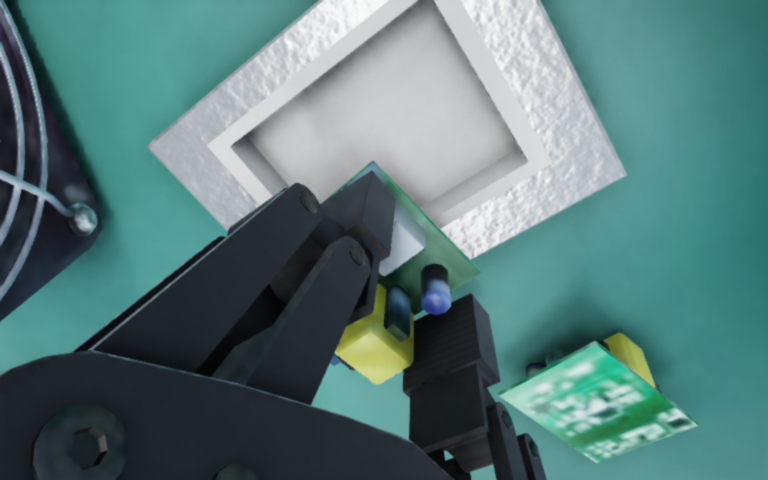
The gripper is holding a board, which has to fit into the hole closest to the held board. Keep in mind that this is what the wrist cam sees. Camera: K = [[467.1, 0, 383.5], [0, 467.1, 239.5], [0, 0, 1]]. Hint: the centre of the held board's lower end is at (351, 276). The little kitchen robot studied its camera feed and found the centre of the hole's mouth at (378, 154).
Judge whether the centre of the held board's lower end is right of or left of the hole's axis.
Left
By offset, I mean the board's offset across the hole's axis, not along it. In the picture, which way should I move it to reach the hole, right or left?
right
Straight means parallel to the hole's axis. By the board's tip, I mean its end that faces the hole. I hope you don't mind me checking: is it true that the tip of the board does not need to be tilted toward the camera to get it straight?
Yes
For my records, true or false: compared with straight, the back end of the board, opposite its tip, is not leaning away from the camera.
False
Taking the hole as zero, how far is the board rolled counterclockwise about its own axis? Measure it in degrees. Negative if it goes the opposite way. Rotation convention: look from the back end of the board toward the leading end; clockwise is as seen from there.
7
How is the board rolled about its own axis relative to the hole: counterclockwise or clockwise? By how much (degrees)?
7° counterclockwise
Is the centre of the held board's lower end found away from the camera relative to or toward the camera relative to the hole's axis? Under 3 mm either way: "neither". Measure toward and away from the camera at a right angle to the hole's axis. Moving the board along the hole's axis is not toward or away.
Away
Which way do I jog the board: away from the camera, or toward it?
toward
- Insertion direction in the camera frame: [0.05, -0.48, 0.88]
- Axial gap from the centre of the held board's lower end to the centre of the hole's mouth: 6.0 mm
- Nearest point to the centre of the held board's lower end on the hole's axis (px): (376, 163)
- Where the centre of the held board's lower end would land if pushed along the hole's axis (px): (353, 262)
